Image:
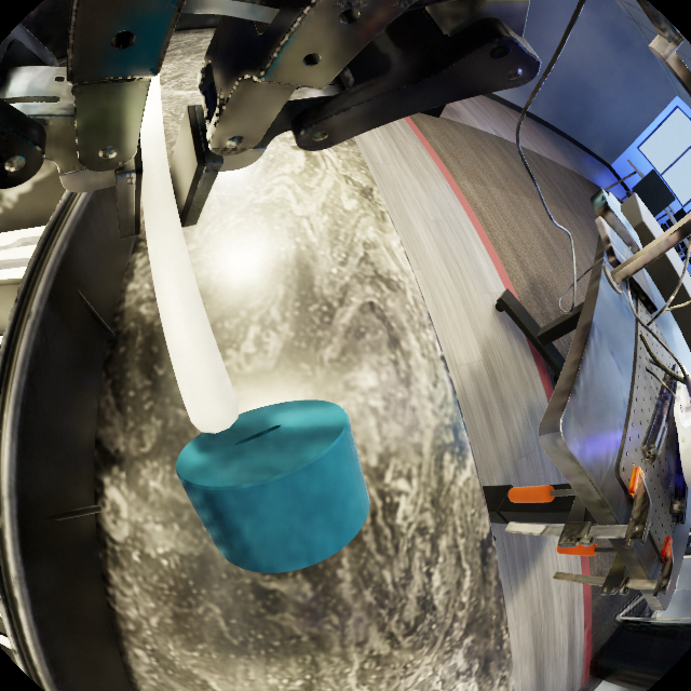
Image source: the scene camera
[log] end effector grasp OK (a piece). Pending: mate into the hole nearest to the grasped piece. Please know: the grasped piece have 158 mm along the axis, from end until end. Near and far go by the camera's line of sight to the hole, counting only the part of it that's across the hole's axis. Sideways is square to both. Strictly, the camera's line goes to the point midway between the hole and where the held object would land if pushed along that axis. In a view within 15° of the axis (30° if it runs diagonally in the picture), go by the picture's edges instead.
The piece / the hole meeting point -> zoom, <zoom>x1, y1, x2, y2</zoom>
<zoom>70, 240, 360, 530</zoom>
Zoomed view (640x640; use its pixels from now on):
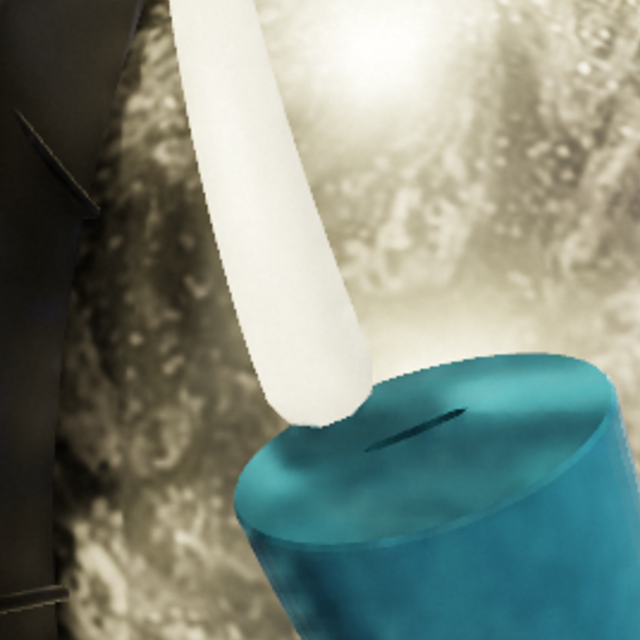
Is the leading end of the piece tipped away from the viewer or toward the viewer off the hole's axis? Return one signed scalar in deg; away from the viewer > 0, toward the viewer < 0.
-14
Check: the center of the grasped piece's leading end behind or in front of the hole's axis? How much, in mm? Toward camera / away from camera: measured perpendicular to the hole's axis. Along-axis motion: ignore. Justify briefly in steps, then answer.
Leading end at (337,420), hole at (417,429)
Gap along the axis ≈ 5.7 mm
Pushed straight in, it lands at (355,466)
Its miss has a component of 13.9 px toward the viewer
Scale that way ≈ 3.29 px/mm
Offset = 13.9 / 3.29 = 4.2 mm
Answer: in front, 4.2 mm
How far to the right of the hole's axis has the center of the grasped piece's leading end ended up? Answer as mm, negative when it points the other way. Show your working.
Leading end at (337,420), hole at (417,429)
Gap along the axis ≈ 5.7 mm
Pushed straight in, it lands at (355,466)
Its miss has a component of 71.4 px to the left
Scale that way ≈ 8.57 px/mm
Offset = 71.4 / 8.57 = 8.3 mm
Answer: -8.3
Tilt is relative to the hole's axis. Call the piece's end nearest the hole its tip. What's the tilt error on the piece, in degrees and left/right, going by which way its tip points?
3° right
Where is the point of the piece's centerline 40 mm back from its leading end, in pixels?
(222,86)
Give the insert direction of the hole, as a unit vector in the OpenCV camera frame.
[0.23, 0.96, 0.18]
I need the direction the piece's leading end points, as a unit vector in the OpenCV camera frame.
[0.37, 0.93, -0.02]
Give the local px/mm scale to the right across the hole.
8.3
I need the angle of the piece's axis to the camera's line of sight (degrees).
85°
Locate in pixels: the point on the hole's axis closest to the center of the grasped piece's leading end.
(402,386)
